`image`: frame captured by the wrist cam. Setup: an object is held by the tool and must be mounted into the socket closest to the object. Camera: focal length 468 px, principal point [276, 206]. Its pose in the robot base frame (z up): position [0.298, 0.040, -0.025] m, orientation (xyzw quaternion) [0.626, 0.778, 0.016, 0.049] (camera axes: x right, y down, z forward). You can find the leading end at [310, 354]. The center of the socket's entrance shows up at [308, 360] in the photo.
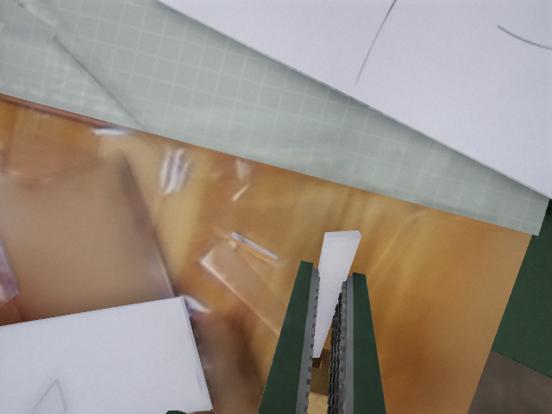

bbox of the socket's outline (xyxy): [294, 351, 322, 369]
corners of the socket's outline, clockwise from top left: [296, 351], [322, 357], [321, 369], [294, 362]
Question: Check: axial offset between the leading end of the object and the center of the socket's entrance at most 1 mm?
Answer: yes
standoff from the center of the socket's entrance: 0.8 mm
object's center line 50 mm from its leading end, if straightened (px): [340, 248]
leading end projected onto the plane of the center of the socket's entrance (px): [310, 356]
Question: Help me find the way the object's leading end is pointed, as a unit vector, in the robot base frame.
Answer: [0.94, 0.02, -0.35]
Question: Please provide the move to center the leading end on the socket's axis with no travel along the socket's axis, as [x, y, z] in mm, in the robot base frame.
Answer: [0.9, -0.4, 2.3]
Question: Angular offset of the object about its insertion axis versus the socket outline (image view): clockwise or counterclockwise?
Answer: counterclockwise
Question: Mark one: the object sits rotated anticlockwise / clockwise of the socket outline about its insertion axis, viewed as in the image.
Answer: anticlockwise
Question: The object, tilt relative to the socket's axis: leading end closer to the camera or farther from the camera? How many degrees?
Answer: 0°
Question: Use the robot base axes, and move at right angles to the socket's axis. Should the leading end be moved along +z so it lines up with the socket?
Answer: yes
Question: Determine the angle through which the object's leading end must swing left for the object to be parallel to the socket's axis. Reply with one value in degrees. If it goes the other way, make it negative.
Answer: 1
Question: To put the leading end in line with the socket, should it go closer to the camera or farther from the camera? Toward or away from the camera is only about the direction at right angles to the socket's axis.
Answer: closer
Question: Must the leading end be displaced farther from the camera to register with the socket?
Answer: no
